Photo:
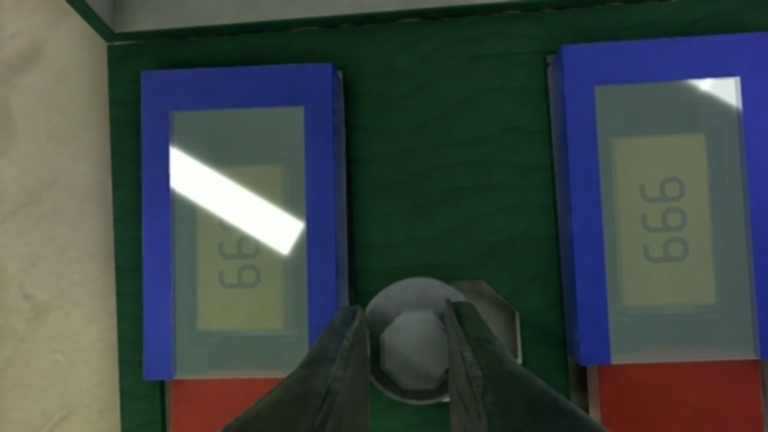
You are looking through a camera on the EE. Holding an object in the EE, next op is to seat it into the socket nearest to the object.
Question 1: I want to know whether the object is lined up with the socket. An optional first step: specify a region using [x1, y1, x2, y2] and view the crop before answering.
[260, 92, 600, 432]
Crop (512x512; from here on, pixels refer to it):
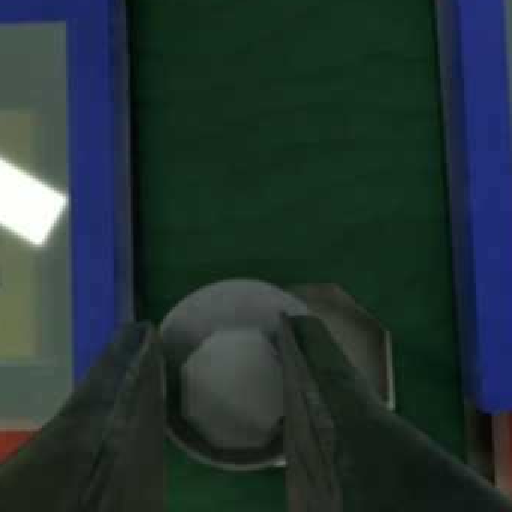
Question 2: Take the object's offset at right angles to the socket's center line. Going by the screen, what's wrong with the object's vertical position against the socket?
It's high
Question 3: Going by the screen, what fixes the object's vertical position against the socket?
Bring it lower
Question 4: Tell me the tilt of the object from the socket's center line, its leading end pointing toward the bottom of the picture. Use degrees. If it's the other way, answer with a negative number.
0
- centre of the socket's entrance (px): [301, 375]
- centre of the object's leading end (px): [241, 365]
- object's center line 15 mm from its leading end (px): [239, 378]
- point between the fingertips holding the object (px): [232, 303]
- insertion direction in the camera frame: [0.07, 0.05, 1.00]
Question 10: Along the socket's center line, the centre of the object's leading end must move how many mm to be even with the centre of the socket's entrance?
Unclear when looking along the axis: probably 9 to 29 mm. A look from the side would settle it.
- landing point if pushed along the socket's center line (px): [243, 355]
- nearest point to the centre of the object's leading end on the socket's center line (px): [305, 387]
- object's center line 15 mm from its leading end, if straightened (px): [239, 377]
